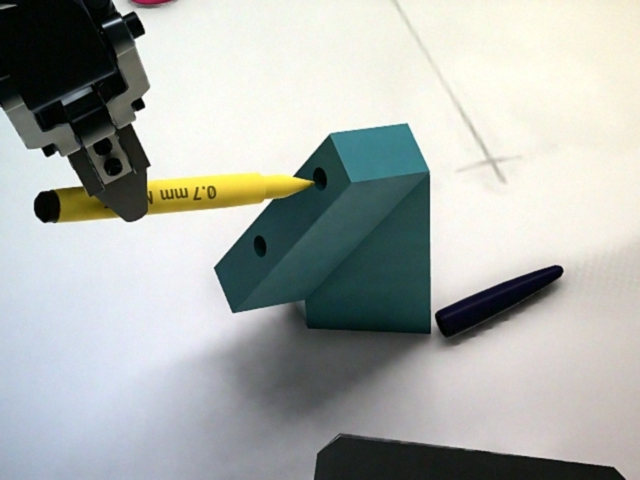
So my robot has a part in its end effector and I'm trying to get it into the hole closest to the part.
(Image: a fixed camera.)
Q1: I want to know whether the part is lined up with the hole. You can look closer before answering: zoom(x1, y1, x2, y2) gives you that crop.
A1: zoom(220, 120, 330, 230)
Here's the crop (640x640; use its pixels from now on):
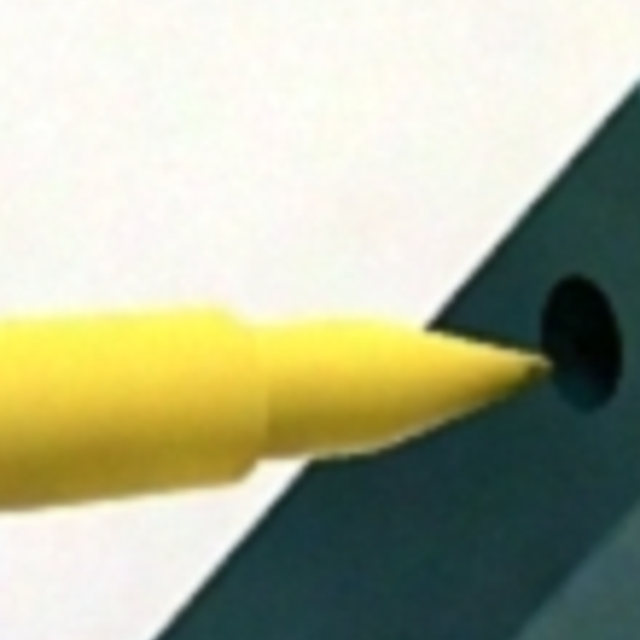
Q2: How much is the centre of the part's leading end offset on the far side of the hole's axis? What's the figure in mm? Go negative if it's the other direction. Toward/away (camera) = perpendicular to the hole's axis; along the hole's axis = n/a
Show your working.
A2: Leading end at (550, 368), hole at (581, 343)
Gap along the axis ≈ 1.5 mm
Pushed straight in, it lands at (572, 364)
Its miss has a component of 12.3 px away from the camera
Scale that way ≈ 10.21 px/mm
Offset = 12.3 / 10.21 = 1.2 mm
Answer: 1.2
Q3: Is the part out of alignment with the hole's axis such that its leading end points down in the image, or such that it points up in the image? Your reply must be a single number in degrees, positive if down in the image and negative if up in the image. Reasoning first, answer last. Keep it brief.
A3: Leading end at (550, 368)
30 mm back along its center line: (96, 408)
If it were straight, that would be at (107, 433)
The difference has a component of 26.1 px up in the image
At about 18.24 px/mm, that's 26.1 / 18.24 = 1.4 mm
Its tail end leans asin(1.4 / 30) = 3° that way, so its leading end points down in the image
Answer: 3
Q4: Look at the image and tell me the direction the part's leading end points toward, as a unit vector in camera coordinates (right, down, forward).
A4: [0.83, -0.09, 0.55]
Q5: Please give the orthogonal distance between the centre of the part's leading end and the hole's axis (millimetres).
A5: 1.6 mm
